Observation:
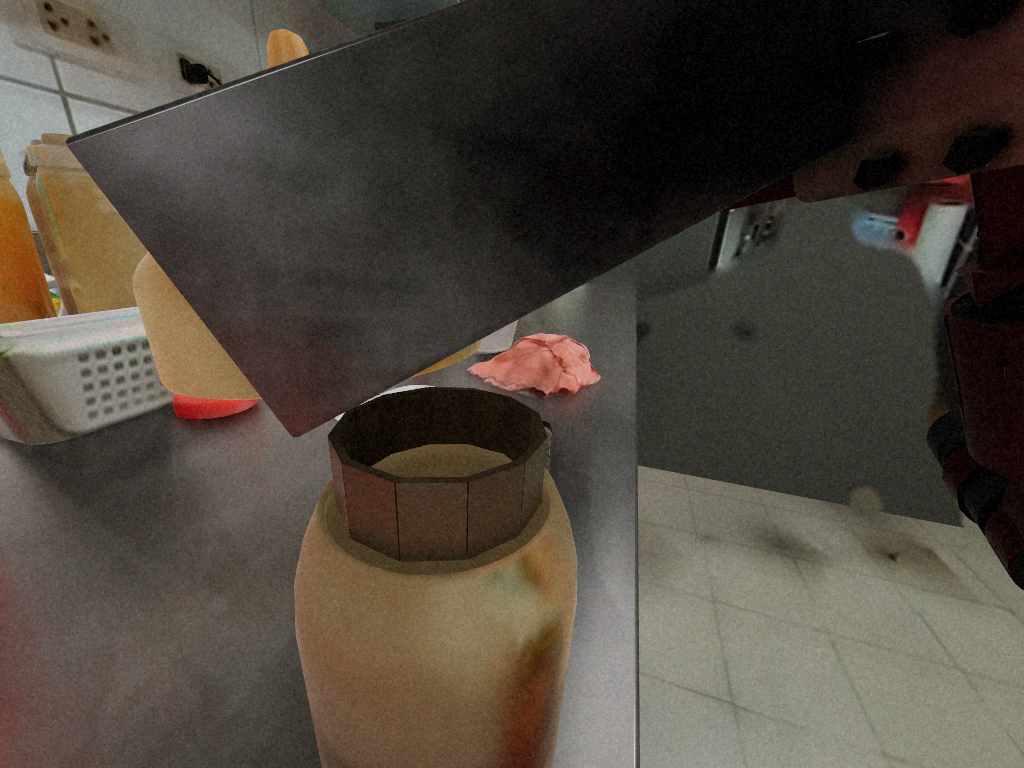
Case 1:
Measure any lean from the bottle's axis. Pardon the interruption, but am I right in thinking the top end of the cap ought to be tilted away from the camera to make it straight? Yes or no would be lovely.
No
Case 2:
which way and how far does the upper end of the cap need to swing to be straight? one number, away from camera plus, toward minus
-6°
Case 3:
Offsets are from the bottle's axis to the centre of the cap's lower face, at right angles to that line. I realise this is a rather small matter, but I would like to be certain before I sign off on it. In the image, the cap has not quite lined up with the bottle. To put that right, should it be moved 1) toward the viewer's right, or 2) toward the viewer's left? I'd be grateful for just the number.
1
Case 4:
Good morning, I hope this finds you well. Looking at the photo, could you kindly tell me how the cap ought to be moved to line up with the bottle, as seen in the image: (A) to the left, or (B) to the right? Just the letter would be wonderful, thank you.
B
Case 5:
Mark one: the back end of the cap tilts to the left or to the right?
left
